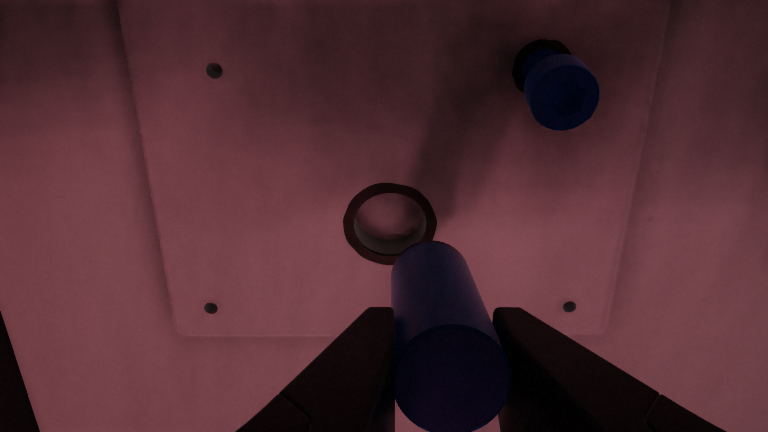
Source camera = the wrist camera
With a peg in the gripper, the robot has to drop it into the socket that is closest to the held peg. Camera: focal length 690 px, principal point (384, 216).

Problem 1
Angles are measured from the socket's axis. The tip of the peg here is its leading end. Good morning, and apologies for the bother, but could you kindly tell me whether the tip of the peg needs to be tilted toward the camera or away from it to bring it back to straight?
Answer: Toward
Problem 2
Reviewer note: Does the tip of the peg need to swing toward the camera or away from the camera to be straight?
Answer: The tip needs to swing 17.7° toward the camera.
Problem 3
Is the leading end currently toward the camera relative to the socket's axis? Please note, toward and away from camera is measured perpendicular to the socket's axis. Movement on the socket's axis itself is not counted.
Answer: yes
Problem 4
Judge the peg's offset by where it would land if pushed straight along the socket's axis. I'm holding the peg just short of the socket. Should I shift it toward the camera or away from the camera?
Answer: I should shift it away from the camera.
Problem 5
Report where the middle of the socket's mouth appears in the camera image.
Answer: (390, 225)
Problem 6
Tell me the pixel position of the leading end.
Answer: (430, 278)
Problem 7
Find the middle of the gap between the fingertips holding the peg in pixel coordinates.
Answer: (433, 338)
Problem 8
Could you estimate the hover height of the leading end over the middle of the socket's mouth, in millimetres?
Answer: 24 mm
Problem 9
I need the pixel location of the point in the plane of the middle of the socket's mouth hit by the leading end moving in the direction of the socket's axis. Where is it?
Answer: (423, 220)
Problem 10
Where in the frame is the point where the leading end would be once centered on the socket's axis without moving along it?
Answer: (392, 283)
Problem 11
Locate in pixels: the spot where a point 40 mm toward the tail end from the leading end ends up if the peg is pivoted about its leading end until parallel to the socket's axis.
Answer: (448, 424)
